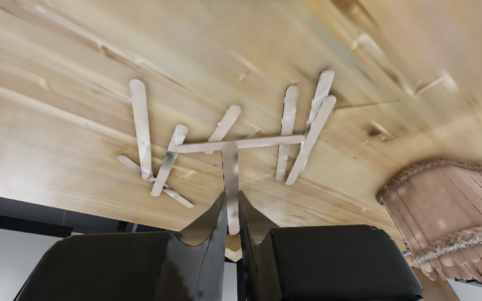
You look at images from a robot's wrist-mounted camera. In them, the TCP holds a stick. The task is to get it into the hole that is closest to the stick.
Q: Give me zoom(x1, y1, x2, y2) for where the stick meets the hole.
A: zoom(180, 160, 280, 260)
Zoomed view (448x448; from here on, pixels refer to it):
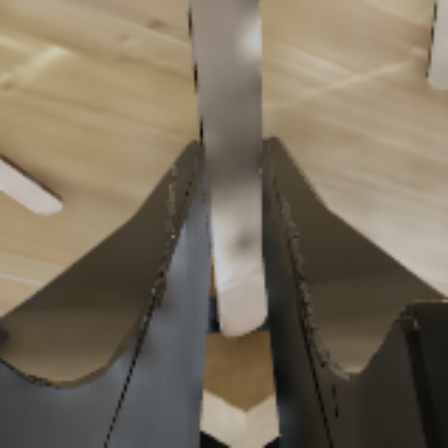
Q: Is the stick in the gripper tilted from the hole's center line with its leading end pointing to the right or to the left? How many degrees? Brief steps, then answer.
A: Leading end at x=243, y=330
50 mm back along its center line: x=236, y=202
If it were straight, that would be at x=237, y=215
The difference has a component of 0.7 px to the left
At about 5.87 px/mm, that's 0.7 / 5.87 = 0.1 mm
Its back end leans asin(0.1 / 50) = 0° that way
So: 0°
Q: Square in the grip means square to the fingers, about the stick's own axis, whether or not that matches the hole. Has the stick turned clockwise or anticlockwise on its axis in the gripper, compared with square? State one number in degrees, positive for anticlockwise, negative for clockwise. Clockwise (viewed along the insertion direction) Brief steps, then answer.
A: Across its leading end, its midline runs from x=228, y=336 to x=259, y=324
Square in the fingers, that would run from x=227, y=330 to x=260, y=329
So it's rolled about 19° anticlockwise
So: 19
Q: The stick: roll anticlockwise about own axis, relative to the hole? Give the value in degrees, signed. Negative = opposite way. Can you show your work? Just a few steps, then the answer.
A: Across its leading end, its midline runs from x=228, y=336 to x=259, y=324
Matched to the hole, that would run from x=227, y=331 to x=260, y=329
So it's rolled about 19° anticlockwise
So: 19
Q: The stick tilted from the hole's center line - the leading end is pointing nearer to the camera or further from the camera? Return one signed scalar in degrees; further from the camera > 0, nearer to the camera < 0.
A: -3
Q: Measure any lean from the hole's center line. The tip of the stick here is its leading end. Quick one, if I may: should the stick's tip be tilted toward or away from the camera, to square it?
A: Away
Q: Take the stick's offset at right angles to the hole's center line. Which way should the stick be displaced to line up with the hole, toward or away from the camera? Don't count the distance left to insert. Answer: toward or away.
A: away
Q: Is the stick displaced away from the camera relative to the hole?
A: No
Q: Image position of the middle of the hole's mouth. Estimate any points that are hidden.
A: x=243, y=313
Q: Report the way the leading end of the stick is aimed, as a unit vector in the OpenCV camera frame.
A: [0.00, 0.73, 0.69]
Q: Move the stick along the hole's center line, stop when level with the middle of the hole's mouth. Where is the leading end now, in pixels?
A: x=244, y=345
